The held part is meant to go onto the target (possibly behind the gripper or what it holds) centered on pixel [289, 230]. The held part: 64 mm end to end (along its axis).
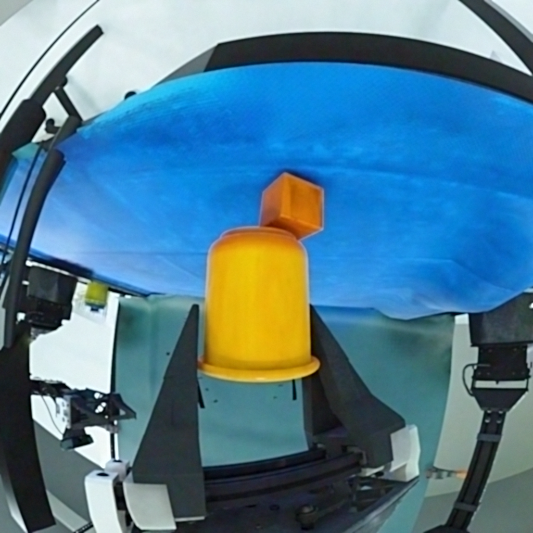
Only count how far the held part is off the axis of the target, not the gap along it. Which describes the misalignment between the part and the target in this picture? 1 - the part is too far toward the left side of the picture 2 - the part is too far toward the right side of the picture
1

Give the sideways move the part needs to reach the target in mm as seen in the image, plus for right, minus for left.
+16 mm

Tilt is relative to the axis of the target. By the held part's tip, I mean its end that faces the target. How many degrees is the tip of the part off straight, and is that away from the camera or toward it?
4.5°, toward the camera

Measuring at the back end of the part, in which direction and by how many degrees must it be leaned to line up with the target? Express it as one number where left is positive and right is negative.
+5.0°

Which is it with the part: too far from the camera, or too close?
Too close to the camera, 2 mm.

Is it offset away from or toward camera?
Toward

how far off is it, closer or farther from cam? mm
closer, 2 mm
